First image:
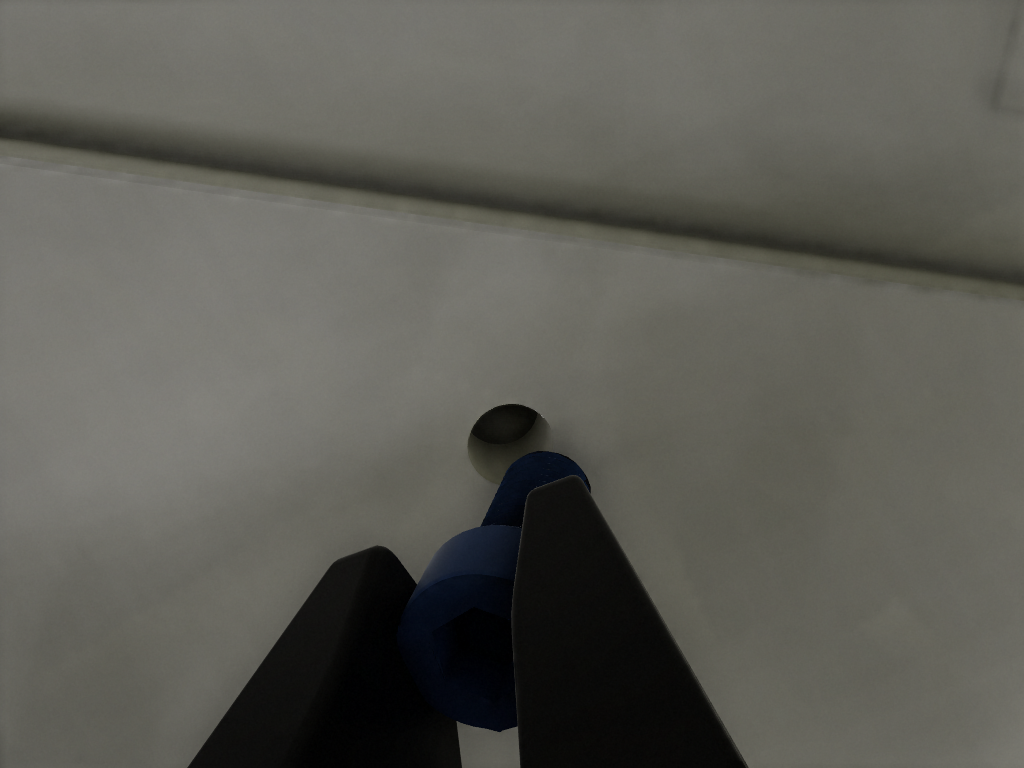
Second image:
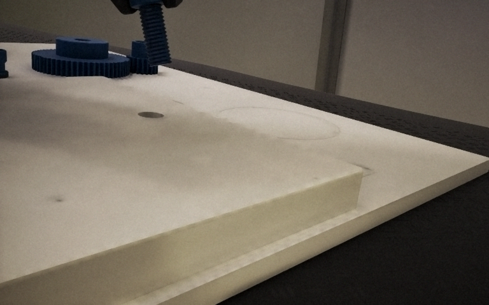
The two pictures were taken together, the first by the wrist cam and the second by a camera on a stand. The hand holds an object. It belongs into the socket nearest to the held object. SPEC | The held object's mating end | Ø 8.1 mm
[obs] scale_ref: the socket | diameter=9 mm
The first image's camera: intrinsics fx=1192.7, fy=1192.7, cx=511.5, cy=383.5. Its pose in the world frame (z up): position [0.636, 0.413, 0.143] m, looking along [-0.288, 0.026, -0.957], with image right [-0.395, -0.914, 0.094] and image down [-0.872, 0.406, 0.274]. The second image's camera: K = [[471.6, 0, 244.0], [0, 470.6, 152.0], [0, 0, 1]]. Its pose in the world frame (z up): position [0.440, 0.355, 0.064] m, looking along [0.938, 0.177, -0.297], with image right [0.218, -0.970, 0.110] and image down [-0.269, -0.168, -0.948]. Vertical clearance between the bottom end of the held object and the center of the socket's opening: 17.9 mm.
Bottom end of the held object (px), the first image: [546, 489]
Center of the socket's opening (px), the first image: [510, 445]
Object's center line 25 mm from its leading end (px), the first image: [492, 631]
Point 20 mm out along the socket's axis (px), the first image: [531, 517]
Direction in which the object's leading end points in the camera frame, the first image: [0.18, -0.33, 0.93]
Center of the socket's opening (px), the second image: [150, 114]
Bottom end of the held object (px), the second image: [160, 64]
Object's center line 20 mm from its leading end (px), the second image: [149, 5]
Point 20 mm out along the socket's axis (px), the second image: [153, 58]
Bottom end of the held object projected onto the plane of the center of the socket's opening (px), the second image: [157, 115]
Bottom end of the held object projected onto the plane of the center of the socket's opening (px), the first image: [526, 429]
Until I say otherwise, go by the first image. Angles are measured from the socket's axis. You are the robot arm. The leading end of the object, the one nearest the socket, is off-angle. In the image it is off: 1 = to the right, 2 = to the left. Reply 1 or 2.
1
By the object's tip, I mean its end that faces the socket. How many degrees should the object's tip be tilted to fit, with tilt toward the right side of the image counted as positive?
-16°
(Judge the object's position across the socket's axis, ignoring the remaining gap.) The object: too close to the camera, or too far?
Too close
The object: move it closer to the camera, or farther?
Farther
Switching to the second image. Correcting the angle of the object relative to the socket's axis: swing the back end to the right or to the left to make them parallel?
Right
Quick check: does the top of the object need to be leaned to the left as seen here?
No.
